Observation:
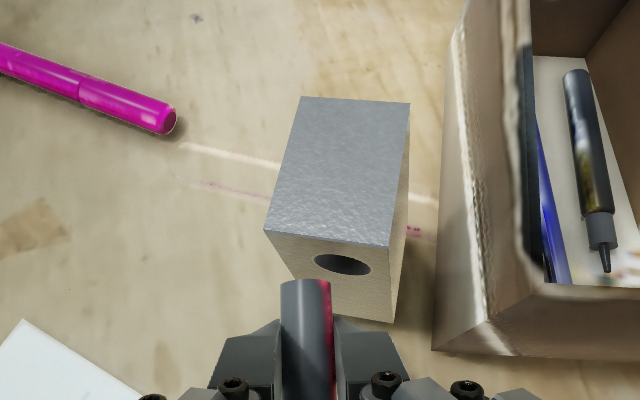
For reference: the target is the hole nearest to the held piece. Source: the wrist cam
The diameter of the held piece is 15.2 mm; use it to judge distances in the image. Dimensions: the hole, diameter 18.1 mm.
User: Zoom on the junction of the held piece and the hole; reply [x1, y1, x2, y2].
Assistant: [210, 160, 450, 400]
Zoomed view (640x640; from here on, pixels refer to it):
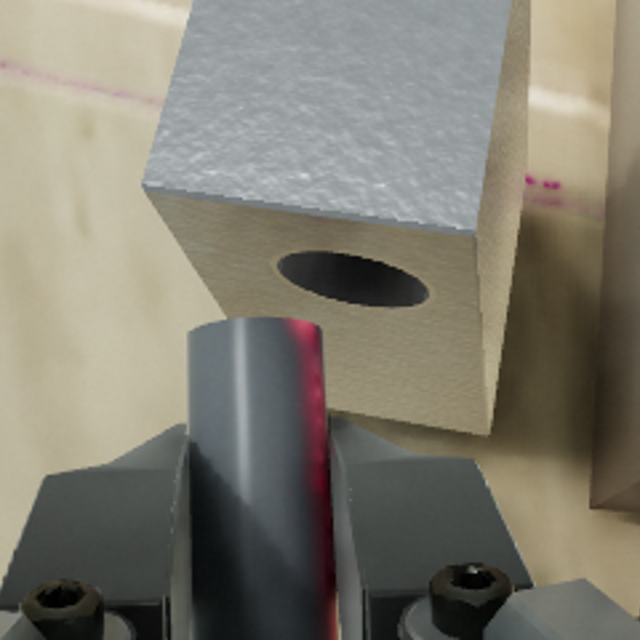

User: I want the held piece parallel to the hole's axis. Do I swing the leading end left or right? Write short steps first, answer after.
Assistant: Leading end at [254, 334]
30 mm back along its center line: [263, 622]
If it were straight, that would be at [189, 615]
The difference has a component of 73.5 px right
At about 9.76 px/mm, that's 73.5 / 9.76 = 7.5 mm
Its tail end leans asin(7.5 / 30) = 14° that way, so its leading end points left
Answer: right

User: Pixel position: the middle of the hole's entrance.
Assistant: [352, 280]

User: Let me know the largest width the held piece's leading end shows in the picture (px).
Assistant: 137

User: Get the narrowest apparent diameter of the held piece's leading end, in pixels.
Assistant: 33

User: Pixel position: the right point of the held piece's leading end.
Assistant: [322, 332]

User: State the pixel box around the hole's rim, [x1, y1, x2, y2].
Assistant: [277, 251, 429, 307]

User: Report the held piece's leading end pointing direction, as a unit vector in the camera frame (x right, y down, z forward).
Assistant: [-0.04, -0.91, 0.41]

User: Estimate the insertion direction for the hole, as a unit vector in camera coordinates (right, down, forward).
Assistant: [0.21, -0.88, 0.42]

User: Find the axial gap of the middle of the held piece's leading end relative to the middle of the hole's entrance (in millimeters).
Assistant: 9.4

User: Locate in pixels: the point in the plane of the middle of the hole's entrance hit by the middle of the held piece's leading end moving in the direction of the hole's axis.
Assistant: [272, 256]

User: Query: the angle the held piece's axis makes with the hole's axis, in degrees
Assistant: 15
